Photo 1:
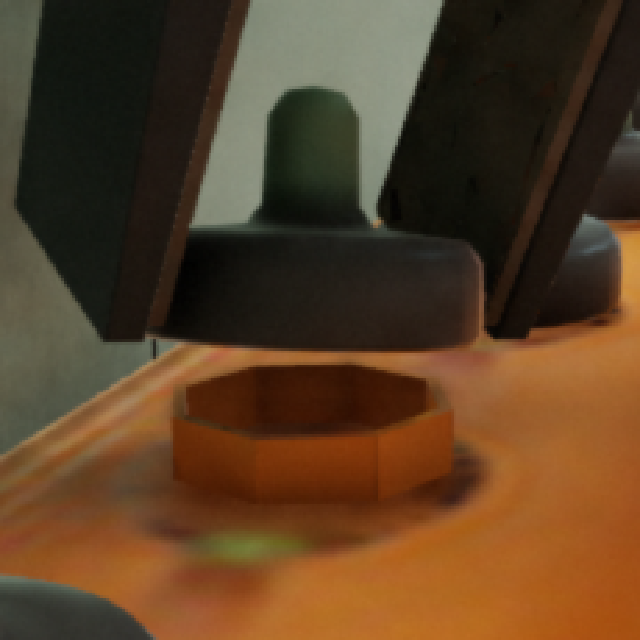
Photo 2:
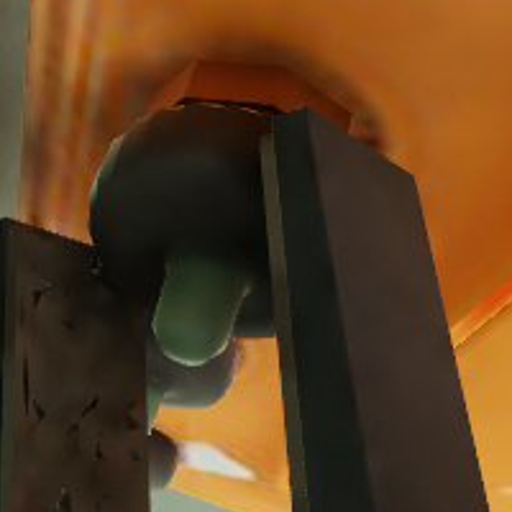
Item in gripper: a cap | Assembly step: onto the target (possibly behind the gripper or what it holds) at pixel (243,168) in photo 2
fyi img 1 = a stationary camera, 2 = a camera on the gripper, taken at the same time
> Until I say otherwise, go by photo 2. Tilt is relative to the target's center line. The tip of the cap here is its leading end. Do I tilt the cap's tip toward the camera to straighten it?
Yes.
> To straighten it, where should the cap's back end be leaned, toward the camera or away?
It should be leaned away from the camera.
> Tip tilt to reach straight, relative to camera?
11° toward the camera.
